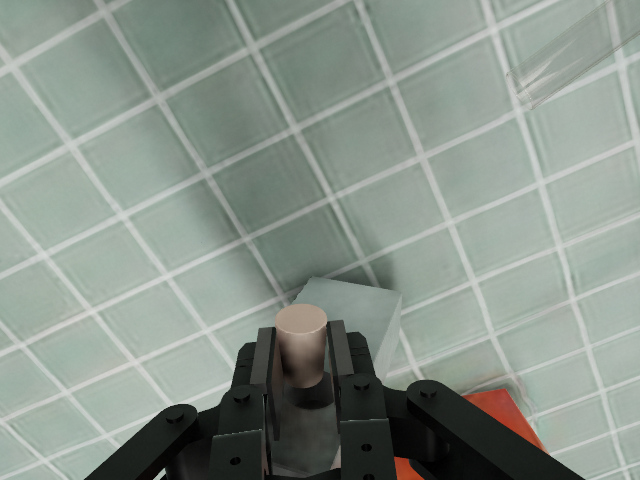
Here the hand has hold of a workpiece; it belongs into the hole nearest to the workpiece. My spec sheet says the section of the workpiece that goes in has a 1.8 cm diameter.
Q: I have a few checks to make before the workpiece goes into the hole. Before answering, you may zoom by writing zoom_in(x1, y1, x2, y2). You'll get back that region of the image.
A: zoom_in(220, 270, 380, 430)
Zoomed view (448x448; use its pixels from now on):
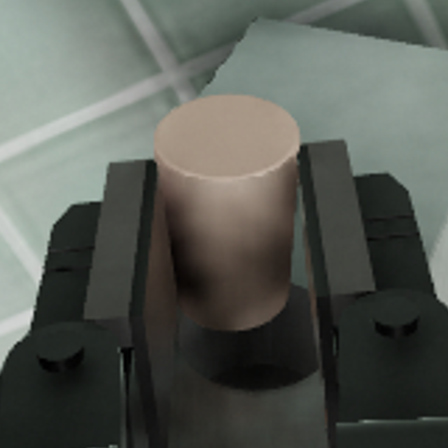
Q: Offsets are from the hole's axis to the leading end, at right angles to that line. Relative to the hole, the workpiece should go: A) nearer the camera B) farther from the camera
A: A
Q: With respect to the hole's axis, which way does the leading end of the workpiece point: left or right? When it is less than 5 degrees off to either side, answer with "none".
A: none
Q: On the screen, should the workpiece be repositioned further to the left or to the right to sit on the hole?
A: It should be repositioned further to the right.
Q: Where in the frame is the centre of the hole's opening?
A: (257, 331)
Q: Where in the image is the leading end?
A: (232, 292)
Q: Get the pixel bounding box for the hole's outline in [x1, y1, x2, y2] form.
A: [178, 278, 337, 391]
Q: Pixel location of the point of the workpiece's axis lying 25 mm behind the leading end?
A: (227, 146)
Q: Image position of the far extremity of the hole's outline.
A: (255, 278)
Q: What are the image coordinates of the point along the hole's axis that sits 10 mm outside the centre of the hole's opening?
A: (256, 273)
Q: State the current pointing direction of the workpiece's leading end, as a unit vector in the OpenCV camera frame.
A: [0.01, 0.89, 0.46]
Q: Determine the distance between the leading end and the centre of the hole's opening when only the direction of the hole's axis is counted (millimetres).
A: 0.9 mm
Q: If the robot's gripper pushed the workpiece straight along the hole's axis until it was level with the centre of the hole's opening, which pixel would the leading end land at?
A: (232, 297)
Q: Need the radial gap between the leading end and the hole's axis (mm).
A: 7.7 mm
